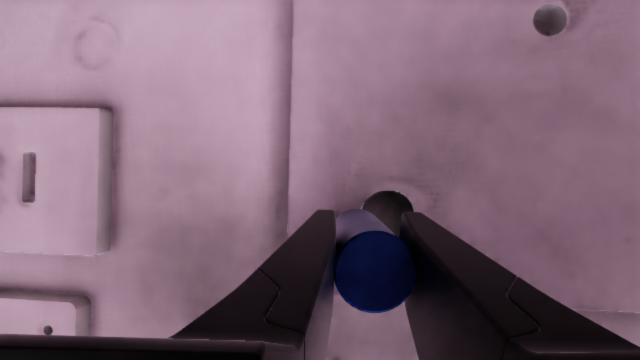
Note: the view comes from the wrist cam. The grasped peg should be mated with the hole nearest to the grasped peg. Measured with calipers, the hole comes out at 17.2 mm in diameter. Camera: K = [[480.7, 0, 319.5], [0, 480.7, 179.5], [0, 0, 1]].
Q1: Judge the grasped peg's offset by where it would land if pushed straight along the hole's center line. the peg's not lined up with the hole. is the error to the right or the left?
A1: to the left

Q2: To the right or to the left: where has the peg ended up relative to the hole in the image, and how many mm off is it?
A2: To the left, 9 mm

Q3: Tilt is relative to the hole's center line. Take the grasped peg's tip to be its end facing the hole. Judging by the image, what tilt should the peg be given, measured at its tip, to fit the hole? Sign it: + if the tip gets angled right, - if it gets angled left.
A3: 6.8°

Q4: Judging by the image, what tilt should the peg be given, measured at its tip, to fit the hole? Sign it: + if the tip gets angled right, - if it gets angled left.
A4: 6.8°

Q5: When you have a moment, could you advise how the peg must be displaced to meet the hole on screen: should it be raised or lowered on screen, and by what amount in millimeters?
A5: Raised, 5 mm

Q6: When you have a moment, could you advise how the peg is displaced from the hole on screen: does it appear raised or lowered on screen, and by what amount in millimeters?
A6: Lowered, 5 mm

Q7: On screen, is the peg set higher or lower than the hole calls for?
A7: lower
